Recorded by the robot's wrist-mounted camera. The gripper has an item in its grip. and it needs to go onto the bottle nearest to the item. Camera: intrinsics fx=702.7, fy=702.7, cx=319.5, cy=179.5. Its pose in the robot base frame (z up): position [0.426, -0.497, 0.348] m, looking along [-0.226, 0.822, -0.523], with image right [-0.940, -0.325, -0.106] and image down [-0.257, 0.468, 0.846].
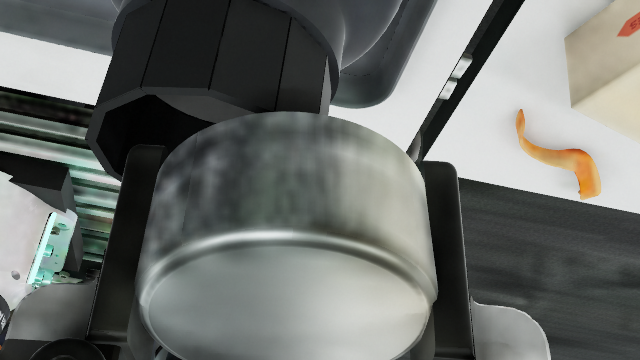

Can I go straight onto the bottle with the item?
Not yet. Tilt the item's tail end 4.4° left and 9.4° away from the camera, pivoting on its leading end. Shift the item 17.5 mm left. Then guide it straight on.
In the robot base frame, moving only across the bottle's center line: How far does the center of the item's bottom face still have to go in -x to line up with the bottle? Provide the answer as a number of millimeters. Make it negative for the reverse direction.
-17.3
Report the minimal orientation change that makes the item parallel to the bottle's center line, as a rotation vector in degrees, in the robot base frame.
[-10, 3, 0]
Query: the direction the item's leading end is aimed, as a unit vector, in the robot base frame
[0.05, 0.17, -0.98]
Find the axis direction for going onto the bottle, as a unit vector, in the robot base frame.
[0.00, 0.00, -1.00]
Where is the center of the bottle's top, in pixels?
x=203, y=161
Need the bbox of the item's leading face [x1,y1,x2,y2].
[154, 110, 425, 279]
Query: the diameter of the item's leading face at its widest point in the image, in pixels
272
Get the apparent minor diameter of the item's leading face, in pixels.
168
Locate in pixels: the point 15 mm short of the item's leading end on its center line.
x=288, y=276
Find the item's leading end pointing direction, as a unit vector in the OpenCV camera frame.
[0.00, -0.76, 0.64]
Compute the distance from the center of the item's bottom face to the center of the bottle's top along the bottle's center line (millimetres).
6.0
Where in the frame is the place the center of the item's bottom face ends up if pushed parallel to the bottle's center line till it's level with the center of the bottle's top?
x=295, y=179
